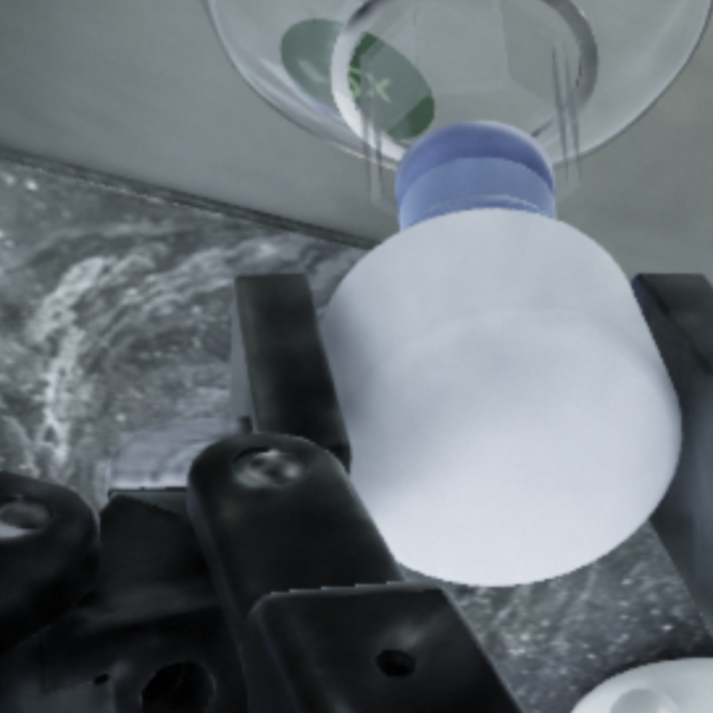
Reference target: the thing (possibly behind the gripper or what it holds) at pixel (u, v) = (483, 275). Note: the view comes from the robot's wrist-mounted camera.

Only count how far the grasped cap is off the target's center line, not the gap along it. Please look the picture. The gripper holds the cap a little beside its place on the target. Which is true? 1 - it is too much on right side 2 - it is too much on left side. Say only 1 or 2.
2

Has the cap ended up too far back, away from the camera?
No

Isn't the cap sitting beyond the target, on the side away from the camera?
No

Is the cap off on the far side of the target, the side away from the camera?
No

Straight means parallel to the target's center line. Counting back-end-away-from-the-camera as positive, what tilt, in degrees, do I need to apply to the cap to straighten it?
13 degrees

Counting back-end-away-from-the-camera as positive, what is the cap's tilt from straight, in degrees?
-13 degrees

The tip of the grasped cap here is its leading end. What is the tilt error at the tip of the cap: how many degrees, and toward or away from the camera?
13° away from the camera

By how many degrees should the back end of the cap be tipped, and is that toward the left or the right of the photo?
7°, toward the left.
